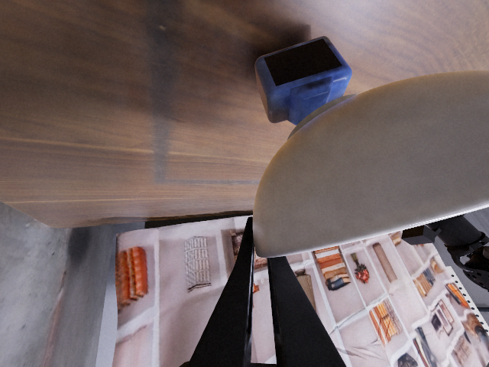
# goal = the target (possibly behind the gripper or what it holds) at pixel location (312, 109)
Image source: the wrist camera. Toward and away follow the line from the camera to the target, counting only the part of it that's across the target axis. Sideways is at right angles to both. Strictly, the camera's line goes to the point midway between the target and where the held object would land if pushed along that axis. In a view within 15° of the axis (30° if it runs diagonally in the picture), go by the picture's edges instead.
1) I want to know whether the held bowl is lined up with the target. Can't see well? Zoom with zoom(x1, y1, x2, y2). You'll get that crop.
zoom(210, 70, 450, 310)
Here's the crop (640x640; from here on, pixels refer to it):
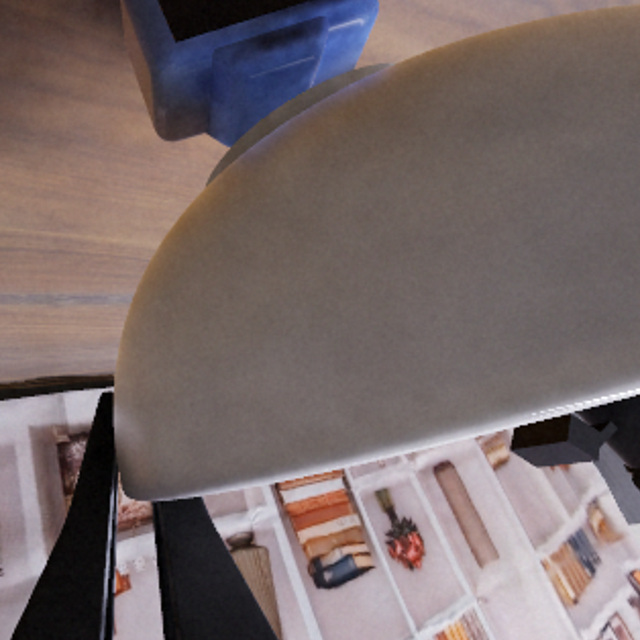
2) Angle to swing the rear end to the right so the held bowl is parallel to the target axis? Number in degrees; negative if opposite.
-2
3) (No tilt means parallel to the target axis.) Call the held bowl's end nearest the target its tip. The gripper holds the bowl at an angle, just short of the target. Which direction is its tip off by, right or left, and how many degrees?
Left, 2 degrees
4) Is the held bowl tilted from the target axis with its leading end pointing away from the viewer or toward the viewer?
Toward
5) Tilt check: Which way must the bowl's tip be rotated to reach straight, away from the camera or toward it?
The tip must be rotated 7° away from the camera.
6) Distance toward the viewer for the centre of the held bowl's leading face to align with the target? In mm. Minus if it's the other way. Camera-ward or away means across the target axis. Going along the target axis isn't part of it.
-5
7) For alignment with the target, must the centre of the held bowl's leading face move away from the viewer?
Yes
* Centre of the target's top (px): [273, 105]
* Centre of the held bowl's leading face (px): [303, 155]
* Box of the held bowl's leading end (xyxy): [203, 62, 420, 216]
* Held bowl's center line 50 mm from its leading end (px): [405, 329]
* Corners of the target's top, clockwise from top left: [243, 74], [326, 48], [298, 131], [231, 151]
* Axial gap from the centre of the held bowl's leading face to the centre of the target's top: 23 mm
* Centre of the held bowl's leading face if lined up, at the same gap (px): [305, 165]
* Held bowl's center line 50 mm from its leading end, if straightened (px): [397, 328]
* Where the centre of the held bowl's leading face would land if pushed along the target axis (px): [270, 94]
